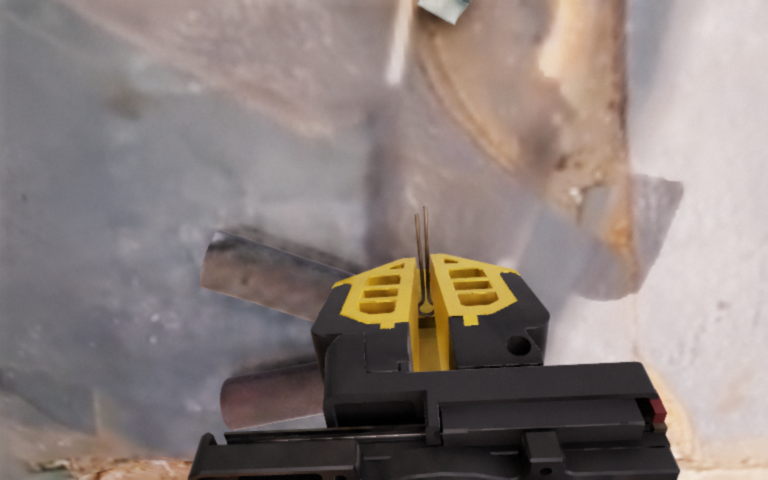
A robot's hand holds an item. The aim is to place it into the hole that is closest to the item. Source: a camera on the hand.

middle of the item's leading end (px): (427, 316)
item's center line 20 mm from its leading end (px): (424, 275)
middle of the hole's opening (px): (432, 322)
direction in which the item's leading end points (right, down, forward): [0.09, 0.84, 0.54]
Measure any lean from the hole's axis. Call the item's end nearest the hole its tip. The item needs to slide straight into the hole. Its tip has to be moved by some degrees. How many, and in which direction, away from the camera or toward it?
9 degrees, away from the camera.
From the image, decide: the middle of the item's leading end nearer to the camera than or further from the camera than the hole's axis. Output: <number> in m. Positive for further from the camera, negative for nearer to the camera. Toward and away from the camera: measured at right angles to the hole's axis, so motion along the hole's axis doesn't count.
0.0004
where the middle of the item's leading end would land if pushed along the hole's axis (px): (427, 321)
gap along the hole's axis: 0.0030 m
